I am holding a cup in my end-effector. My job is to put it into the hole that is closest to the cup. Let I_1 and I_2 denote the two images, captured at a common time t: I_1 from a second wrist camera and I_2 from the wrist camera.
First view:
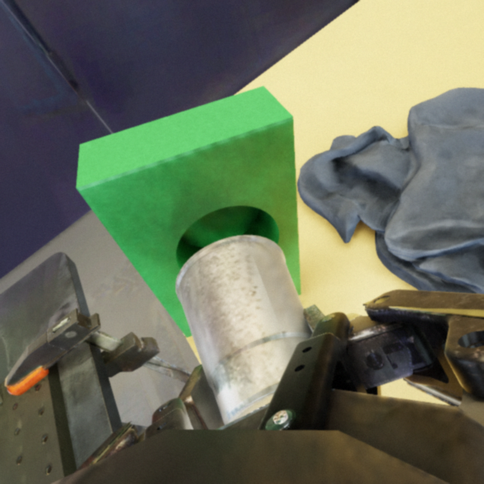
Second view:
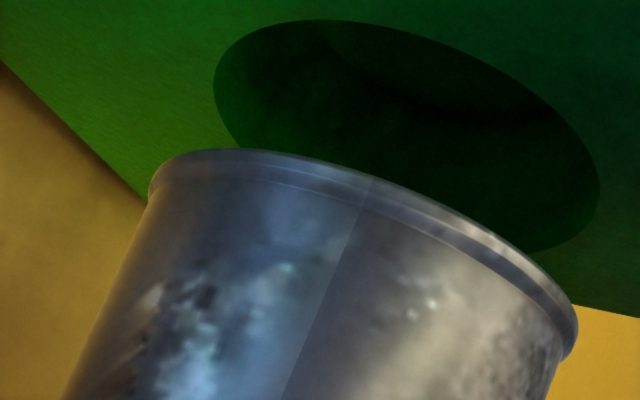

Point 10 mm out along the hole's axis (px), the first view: (234, 260)
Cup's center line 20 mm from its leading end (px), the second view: (303, 392)
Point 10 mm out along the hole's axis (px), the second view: (371, 207)
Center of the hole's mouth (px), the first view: (229, 249)
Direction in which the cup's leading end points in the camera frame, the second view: [0.36, -0.84, 0.41]
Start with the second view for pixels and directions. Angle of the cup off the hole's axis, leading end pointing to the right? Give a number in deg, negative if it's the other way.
-1
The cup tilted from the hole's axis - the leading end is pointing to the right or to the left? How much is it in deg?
Left, 1°
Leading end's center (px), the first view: (232, 277)
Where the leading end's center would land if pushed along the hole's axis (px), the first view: (221, 248)
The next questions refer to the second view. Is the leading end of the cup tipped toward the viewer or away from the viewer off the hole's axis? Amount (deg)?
0°
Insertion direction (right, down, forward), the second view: [0.38, -0.83, 0.41]
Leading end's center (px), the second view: (351, 268)
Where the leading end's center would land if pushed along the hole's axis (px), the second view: (402, 145)
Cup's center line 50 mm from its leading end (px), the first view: (263, 358)
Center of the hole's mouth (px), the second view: (390, 159)
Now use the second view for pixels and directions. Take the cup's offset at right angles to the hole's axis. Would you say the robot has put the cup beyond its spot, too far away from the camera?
No
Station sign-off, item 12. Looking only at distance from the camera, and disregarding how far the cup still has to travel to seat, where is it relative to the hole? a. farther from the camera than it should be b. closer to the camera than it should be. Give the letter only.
b
